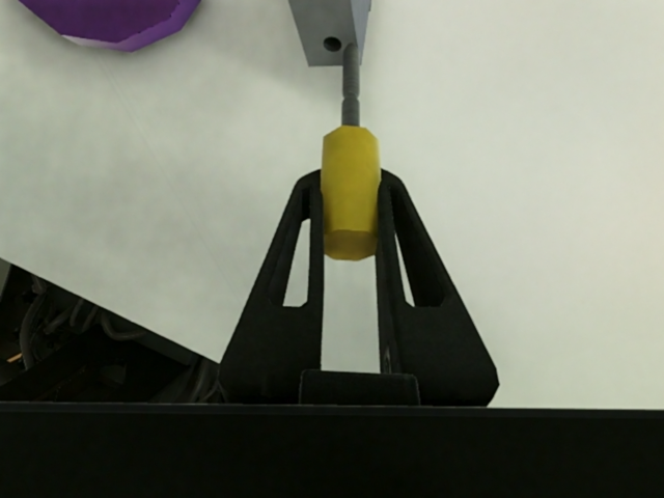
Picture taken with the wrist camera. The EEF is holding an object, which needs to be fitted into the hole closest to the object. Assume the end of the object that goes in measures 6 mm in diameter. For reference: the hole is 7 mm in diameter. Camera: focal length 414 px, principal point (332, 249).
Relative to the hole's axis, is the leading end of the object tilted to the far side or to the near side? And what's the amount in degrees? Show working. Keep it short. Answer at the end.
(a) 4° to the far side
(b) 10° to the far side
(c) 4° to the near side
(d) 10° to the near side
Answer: If it were straight, the object would be seen about 45° from end-on
It's seen about 35° from end-on
Its rear end leans 45 - 35 = 10° to the near side, so its leading end points to the far side
=> b

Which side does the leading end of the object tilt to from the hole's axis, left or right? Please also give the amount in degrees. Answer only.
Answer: 5° left

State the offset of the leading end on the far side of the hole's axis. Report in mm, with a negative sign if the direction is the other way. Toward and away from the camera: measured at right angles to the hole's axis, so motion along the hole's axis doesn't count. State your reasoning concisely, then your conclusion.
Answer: Leading end at (351, 46), hole at (332, 44)
Gap along the axis ≈ 2.9 mm
Pushed straight in, it lands at (352, 40)
Its miss has a component of 7.6 px to the near side
Scale that way ≈ 2.14 px/mm
Offset = 7.6 / 2.14 = 3.6 mm
=> -3.6

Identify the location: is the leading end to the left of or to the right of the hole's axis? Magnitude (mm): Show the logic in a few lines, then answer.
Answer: Leading end at (351, 46), hole at (332, 44)
Gap along the axis ≈ 2.9 mm
Pushed straight in, it lands at (352, 40)
Its miss has a component of 19.0 px right
Scale that way ≈ 2.72 px/mm
Offset = 19.0 / 2.72 = 7.0 mm
=> 7.0 mm right

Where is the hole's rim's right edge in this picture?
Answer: (341, 46)

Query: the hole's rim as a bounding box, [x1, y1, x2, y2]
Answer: [323, 36, 341, 51]

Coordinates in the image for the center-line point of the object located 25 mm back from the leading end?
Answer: (350, 94)

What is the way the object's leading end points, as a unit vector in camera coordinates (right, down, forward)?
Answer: [0.03, -0.88, 0.48]

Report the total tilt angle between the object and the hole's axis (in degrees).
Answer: 12
